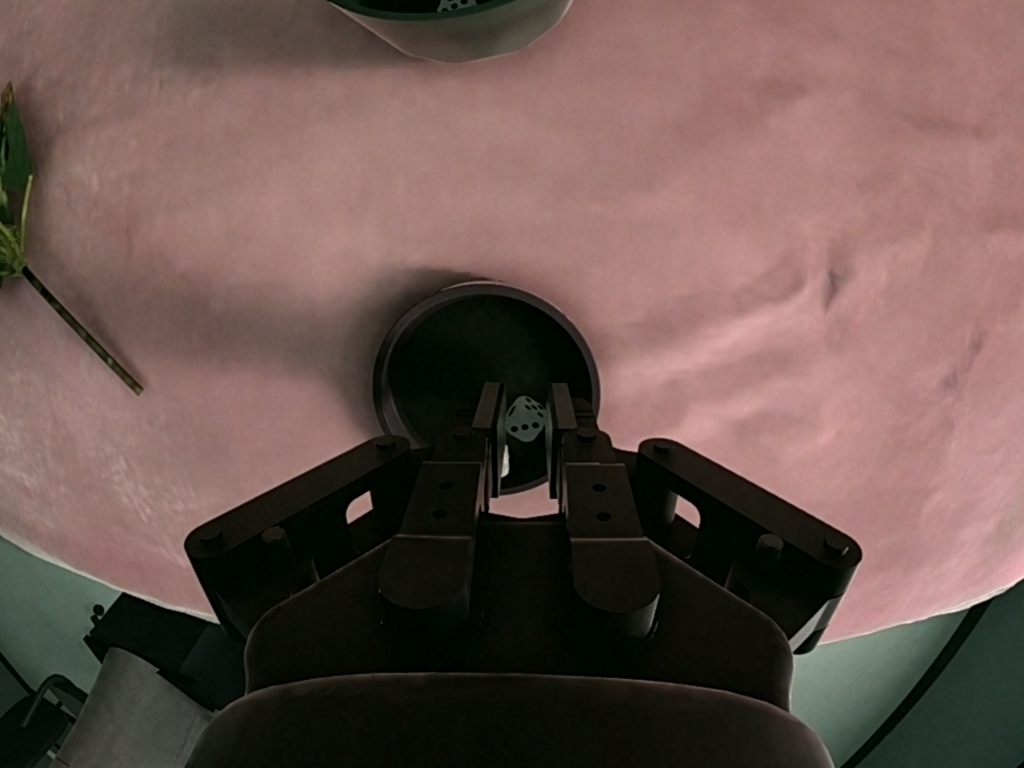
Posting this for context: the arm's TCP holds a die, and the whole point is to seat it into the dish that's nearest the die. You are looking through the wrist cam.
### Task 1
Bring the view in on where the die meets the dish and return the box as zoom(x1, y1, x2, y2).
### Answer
zoom(210, 20, 750, 560)
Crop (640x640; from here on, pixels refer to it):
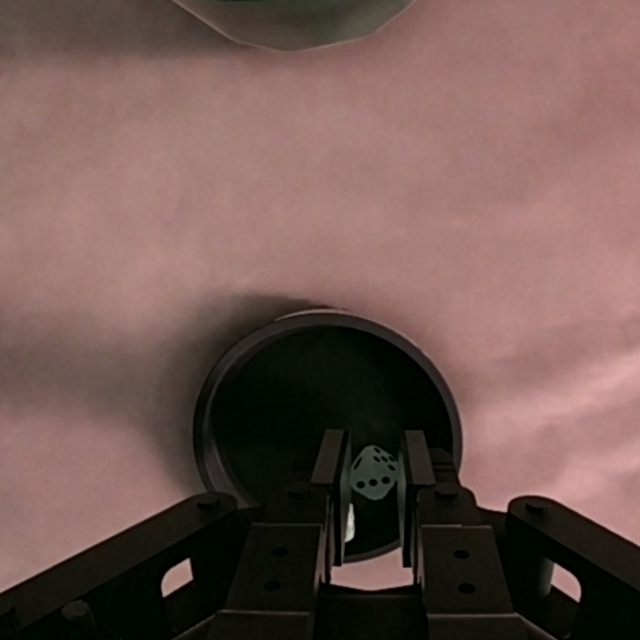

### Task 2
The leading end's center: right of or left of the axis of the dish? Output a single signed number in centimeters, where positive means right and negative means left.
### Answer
1.50

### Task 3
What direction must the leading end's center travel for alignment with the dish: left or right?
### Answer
Left

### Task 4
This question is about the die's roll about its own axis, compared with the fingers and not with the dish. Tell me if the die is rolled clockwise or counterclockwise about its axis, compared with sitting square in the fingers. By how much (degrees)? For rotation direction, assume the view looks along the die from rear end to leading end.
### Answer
Clockwise, 33 degrees

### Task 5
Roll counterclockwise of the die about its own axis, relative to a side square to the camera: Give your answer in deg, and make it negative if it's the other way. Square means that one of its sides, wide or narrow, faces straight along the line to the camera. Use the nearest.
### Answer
-31
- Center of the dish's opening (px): [324, 450]
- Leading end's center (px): [374, 463]
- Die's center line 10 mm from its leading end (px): [373, 481]
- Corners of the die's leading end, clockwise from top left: [368, 440], [399, 459], [379, 485], [348, 467]
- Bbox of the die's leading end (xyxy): [348, 440, 399, 485]
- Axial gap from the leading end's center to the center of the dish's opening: 0.60 cm
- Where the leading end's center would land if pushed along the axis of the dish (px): [374, 455]
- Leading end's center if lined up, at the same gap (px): [322, 458]
